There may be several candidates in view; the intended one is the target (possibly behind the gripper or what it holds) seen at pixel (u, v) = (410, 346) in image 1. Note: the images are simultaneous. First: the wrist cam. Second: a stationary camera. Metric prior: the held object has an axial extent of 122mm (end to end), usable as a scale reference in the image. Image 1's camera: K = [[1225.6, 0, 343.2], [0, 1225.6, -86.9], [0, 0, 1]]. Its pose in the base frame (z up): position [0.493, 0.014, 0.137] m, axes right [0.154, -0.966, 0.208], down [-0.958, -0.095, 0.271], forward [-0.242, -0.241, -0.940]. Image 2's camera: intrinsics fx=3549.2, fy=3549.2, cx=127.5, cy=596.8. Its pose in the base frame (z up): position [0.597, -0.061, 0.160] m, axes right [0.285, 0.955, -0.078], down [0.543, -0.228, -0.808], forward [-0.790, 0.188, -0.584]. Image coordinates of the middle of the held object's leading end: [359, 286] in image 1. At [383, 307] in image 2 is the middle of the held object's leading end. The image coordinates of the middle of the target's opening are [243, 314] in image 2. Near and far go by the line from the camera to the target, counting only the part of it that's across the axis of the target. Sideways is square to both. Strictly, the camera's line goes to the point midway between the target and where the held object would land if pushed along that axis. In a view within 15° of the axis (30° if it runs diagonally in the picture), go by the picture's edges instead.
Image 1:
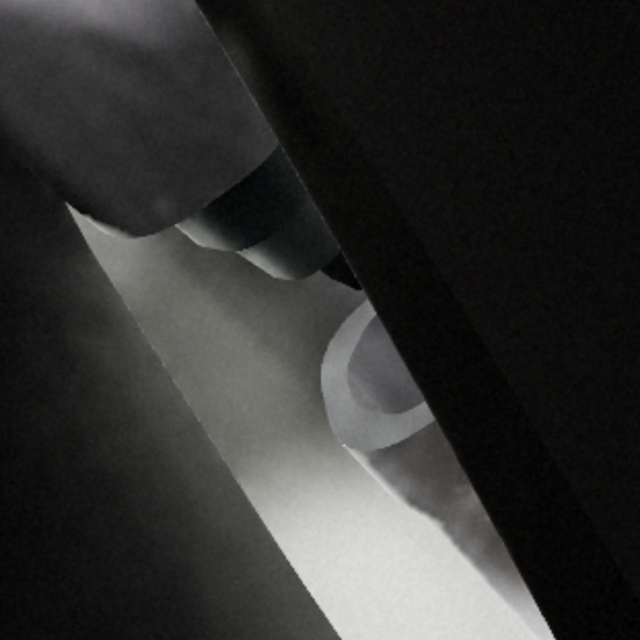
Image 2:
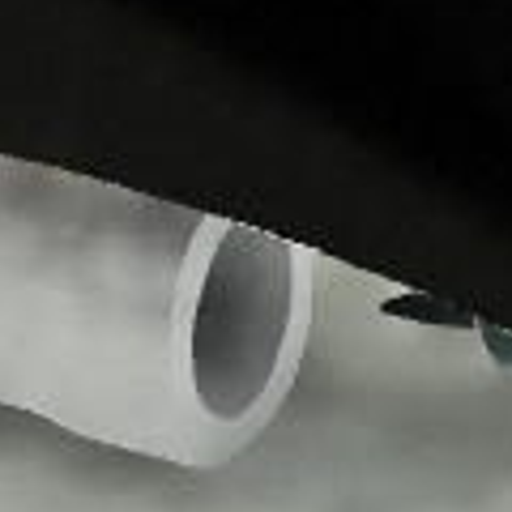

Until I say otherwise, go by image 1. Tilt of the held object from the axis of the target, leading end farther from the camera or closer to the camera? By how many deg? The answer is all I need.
Farther, 15°
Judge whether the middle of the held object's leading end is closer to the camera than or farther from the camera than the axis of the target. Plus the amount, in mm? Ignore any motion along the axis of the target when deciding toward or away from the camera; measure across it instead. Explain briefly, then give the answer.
Image 1: leading end at [359, 286], target at [410, 346]
Image 2: leading end at [383, 307], target at [243, 314]
Let g be the gap along the axis, d the offset away from image 1's camera, and s the offset to the right in image 1
s ≈ 0.0 mm
In image 1 it looks 5.3 mm out along the axis: 0.79 g + 0.61 d = 5.3
In image 2 it looks -2.0 mm across the axis (down is positive): 0.7 d + 0.72 s = -2.0
Solving: g = 8.9 mm, d = -2.9 mm
So: Closer, 2.9 mm
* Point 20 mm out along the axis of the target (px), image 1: [256, 162]
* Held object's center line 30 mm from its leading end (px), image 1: [105, 27]
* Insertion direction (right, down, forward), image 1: [0.55, 0.76, 0.35]
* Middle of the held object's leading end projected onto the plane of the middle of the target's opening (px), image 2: [235, 274]
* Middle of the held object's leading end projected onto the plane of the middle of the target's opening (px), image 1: [425, 365]
